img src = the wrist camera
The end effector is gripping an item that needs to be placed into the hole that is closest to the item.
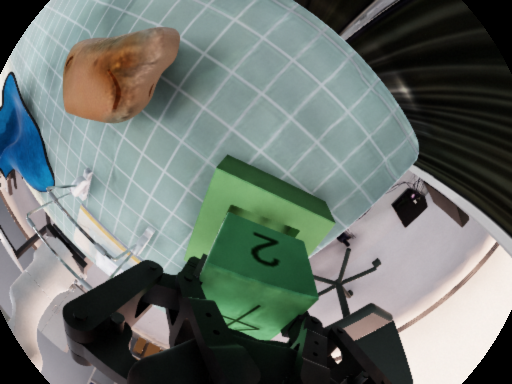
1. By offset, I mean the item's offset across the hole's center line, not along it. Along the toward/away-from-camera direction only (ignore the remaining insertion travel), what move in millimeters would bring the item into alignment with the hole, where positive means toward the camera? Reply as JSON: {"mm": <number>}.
{"mm": -13.5}
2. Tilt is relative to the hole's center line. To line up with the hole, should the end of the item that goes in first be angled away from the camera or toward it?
toward
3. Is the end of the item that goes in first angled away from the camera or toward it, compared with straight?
away
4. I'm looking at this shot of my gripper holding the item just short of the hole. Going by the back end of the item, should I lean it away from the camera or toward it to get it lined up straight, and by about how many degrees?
Away from the camera, 6°
